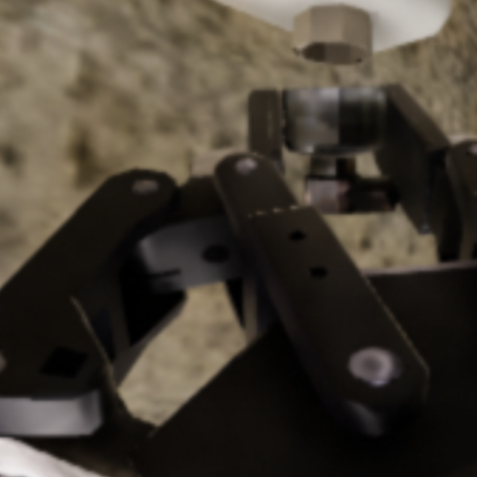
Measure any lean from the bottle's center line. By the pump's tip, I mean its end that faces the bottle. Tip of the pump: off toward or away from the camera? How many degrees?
Toward, 18°
